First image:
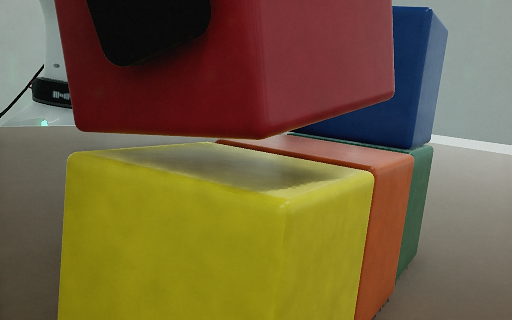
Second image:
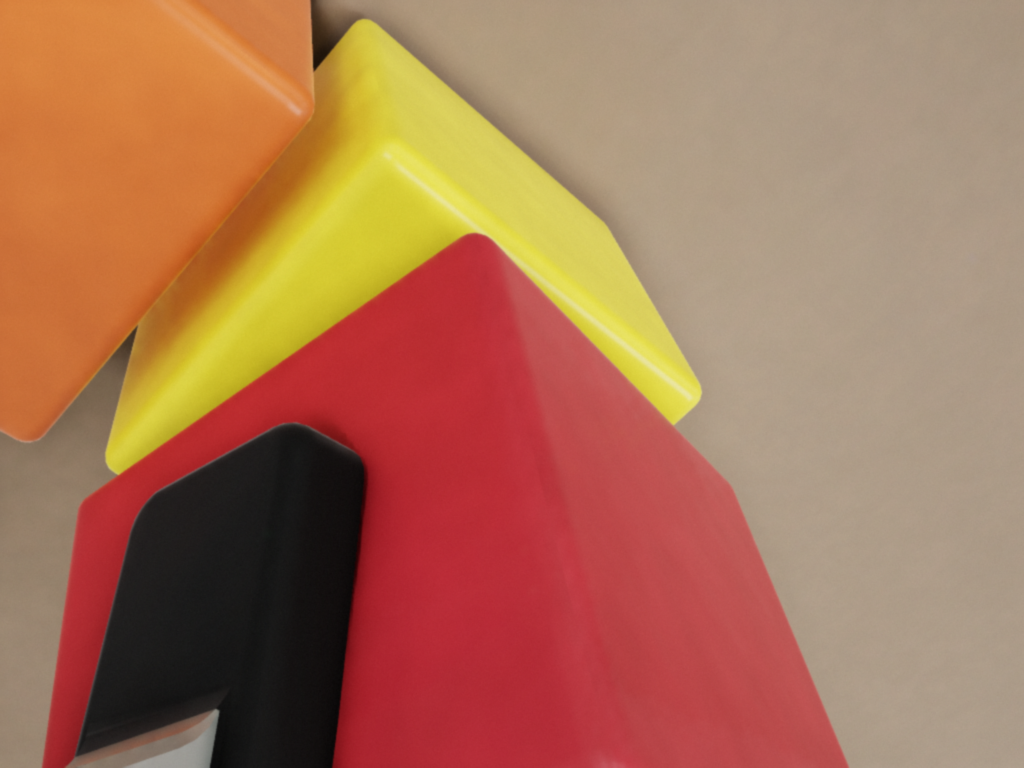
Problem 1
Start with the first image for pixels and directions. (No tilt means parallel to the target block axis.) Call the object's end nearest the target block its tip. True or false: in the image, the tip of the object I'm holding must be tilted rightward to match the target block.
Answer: False
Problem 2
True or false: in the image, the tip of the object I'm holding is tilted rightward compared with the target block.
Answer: True
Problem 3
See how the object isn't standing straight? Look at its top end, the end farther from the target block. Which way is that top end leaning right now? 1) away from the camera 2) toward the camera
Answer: 2
